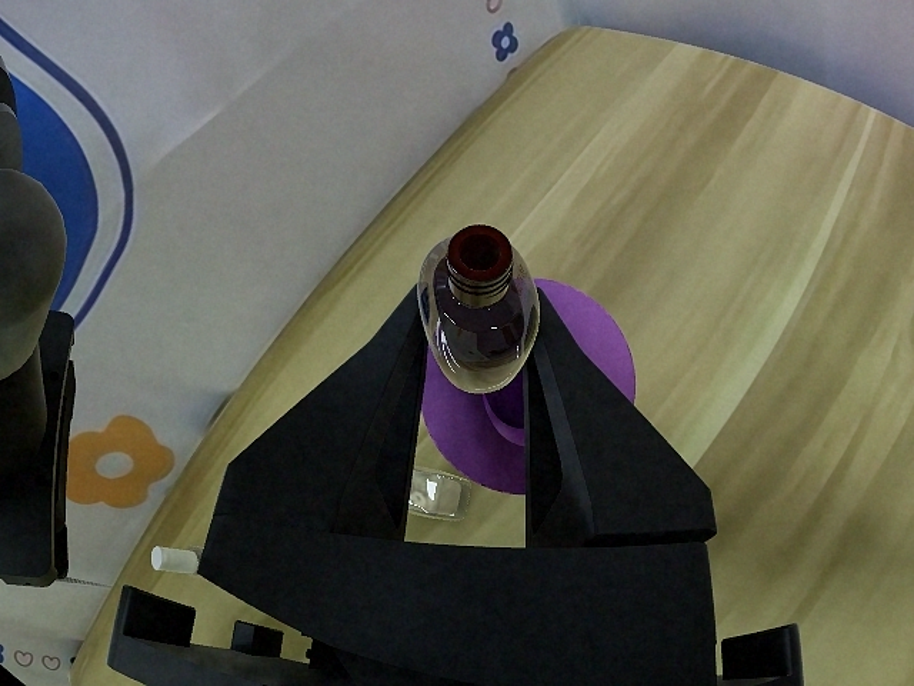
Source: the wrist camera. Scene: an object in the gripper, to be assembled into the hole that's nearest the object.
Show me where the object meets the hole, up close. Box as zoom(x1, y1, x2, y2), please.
zoom(310, 200, 680, 570)
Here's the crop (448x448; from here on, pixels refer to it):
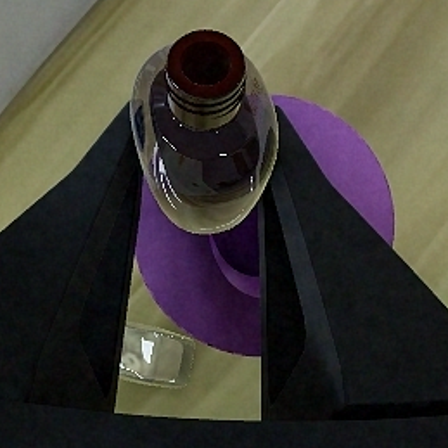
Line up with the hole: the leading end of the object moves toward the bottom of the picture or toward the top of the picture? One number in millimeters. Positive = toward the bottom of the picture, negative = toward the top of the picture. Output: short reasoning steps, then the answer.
Leading end at (201, 170), hole at (266, 228)
Gap along the axis ≈ 7.0 mm
Pushed straight in, it lands at (202, 170)
Its miss has a component of 58.3 px toward the top of the picture
Scale that way ≈ 3.99 px/mm
Offset = 58.3 / 3.99 = 14.6 mm
So: +14.6
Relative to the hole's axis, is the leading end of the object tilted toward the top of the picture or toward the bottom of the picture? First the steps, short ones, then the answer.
Leading end at (201, 170)
50 mm back along its center line: (205, 69)
If it were straight, that would be at (194, 167)
The difference has a component of 99.2 px toward the top of the picture
At about 6.59 px/mm, that's 99.2 / 6.59 = 15.1 mm
Its back end leans asin(15.1 / 50) = 18° that way, so its leading end points toward the bottom of the picture
So: down
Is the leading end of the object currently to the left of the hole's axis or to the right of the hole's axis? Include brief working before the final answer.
Leading end at (201, 170), hole at (266, 228)
Gap along the axis ≈ 7.0 mm
Pushed straight in, it lands at (202, 170)
Its miss has a component of 64.7 px to the left
Scale that way ≈ 3.98 px/mm
Offset = 64.7 / 3.98 = 16.3 mm
So: left
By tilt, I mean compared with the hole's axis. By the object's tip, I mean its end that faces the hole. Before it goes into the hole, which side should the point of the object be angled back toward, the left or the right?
It should be angled back toward the right.
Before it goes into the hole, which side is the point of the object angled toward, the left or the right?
It's angled toward the left.
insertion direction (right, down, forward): [0.06, 0.00, 1.00]
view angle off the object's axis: 18°
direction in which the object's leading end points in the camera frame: [0.03, 0.31, 0.95]
